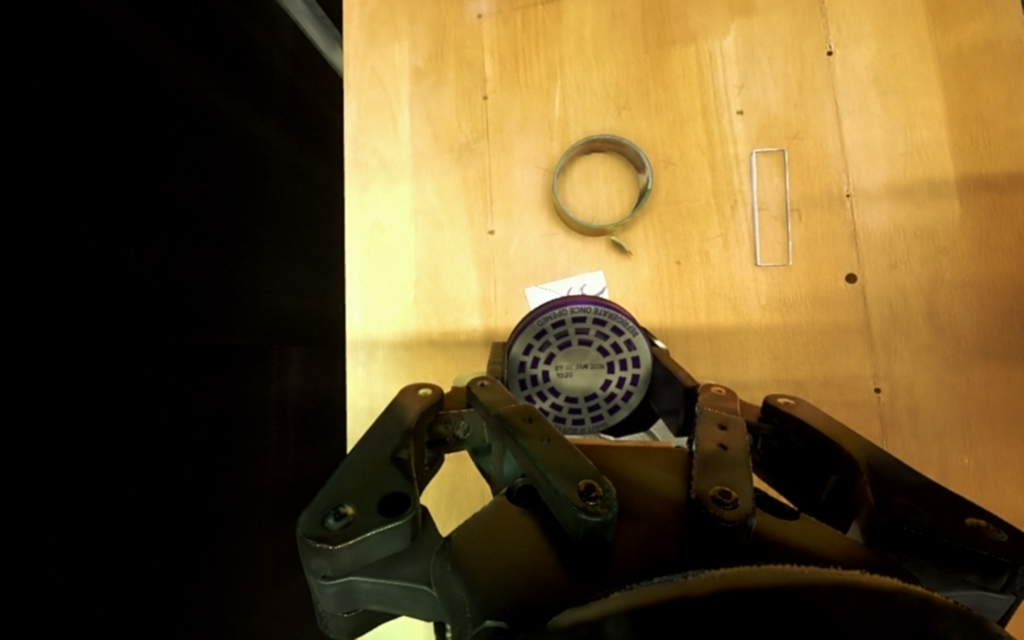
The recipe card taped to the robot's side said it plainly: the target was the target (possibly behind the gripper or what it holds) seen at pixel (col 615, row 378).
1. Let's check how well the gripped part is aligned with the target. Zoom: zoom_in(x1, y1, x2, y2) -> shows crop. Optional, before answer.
zoom_in(380, 160, 720, 500)
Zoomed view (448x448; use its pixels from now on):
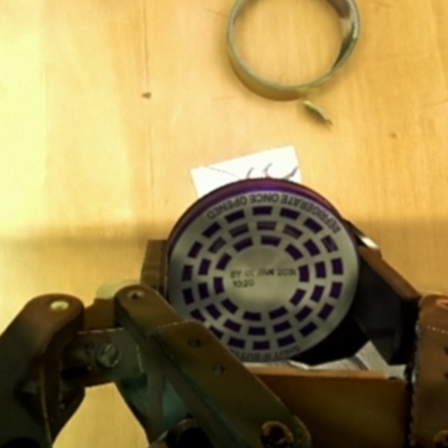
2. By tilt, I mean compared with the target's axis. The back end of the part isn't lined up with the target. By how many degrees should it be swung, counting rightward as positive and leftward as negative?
-7°
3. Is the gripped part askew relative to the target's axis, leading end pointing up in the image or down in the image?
Up
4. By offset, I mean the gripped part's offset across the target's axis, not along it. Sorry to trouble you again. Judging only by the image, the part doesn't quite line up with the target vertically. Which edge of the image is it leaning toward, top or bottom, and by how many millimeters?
Top, 7.9 mm
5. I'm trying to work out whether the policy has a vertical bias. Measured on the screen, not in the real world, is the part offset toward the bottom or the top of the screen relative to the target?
Top
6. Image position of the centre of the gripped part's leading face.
(257, 269)
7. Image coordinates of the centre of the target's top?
(310, 287)
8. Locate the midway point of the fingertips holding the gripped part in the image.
(253, 259)
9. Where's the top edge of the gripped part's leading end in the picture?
(263, 176)
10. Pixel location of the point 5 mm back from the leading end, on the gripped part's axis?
(259, 275)
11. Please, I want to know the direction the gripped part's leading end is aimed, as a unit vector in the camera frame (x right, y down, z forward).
[0.00, -0.34, 0.94]
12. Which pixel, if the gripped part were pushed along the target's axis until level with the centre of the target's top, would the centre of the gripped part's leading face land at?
(255, 266)
